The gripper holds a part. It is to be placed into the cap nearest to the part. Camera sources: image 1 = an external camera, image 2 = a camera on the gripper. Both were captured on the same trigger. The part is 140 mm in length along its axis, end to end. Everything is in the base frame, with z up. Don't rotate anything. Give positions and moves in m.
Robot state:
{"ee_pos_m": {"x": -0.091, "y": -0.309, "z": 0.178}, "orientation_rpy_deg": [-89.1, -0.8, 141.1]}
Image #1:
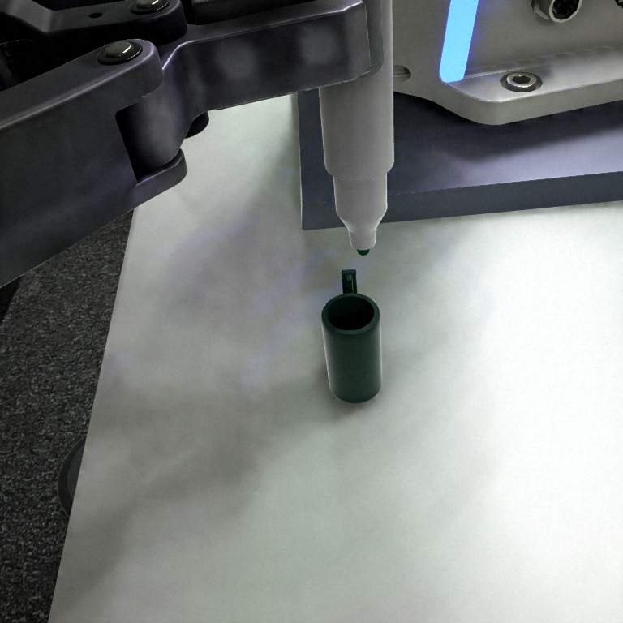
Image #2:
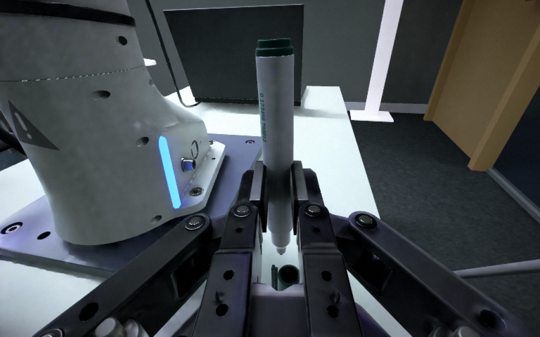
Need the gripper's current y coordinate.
-0.309

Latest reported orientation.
[-89.1, -0.8, 141.1]

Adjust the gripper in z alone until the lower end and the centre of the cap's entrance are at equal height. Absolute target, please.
{"x": -0.091, "y": -0.309, "z": 0.162}
